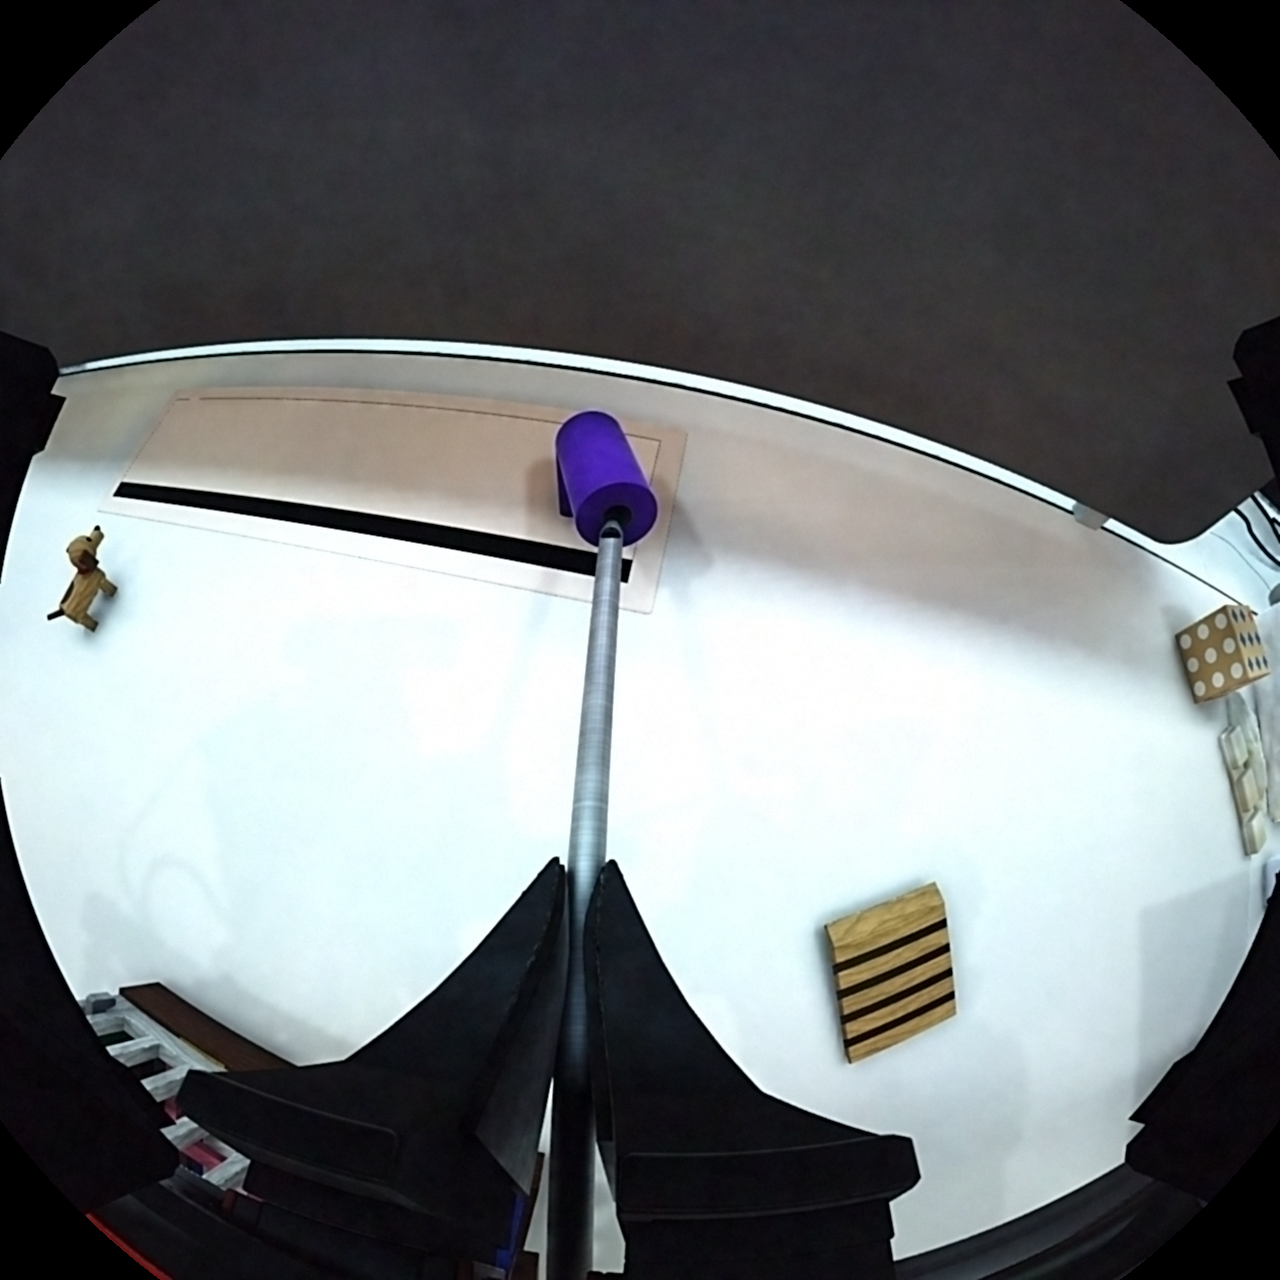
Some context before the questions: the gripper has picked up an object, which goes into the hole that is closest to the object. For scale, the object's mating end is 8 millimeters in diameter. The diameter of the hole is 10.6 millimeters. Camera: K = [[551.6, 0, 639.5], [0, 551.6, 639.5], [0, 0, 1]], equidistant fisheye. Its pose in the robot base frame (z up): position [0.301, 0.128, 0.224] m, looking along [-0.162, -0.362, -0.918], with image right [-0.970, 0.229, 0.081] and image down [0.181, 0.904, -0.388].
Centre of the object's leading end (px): (612, 525)
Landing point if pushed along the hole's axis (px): (611, 523)
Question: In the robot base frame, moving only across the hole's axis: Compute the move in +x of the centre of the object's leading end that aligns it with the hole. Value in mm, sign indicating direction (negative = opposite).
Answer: -2.1
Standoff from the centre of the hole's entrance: 1.2 mm
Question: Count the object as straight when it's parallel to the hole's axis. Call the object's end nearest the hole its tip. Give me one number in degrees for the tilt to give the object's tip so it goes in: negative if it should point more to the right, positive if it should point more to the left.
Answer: +13°
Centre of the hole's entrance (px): (617, 517)
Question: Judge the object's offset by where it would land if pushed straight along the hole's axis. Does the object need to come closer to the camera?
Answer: Yes.
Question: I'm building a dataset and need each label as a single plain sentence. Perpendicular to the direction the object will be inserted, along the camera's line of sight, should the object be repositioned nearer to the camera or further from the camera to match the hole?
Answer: It should be repositioned nearer to the camera.
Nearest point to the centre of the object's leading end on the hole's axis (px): (618, 519)
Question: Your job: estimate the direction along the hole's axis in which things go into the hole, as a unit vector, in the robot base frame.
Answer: [0.00, -0.95, -0.30]
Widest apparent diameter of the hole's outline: 30 px
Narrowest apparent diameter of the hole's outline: 23 px
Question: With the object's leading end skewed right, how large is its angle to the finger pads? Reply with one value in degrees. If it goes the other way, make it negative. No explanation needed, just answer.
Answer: 0
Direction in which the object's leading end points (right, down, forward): [0.01, -0.72, 0.69]
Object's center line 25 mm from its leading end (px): (608, 570)
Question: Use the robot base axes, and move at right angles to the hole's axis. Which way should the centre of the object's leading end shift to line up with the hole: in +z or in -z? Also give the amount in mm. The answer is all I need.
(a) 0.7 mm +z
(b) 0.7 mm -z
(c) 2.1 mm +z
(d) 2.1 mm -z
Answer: c
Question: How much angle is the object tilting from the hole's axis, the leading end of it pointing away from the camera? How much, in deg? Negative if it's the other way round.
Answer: 7
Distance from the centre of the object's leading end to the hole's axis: 3.0 mm
